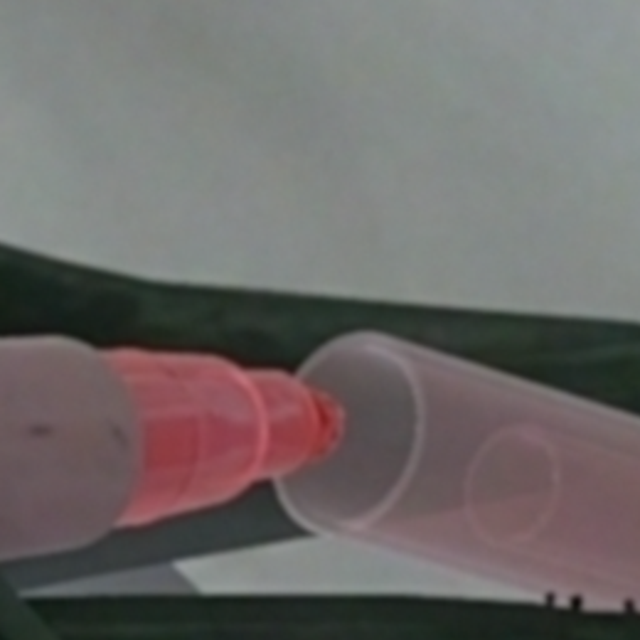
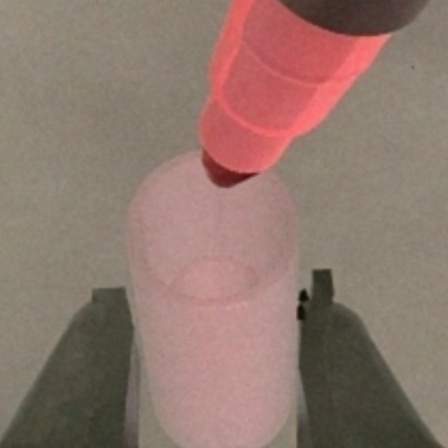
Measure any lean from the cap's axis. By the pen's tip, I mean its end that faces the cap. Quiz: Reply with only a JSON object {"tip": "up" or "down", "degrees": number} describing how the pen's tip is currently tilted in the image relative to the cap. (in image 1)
{"tip": "up", "degrees": 12}
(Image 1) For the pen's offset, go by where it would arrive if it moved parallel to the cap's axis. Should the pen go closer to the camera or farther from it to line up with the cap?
Farther
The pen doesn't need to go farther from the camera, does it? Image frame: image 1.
Yes, it does.
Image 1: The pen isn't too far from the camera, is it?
No, it isn't.
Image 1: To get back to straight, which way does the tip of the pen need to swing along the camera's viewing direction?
Toward the camera
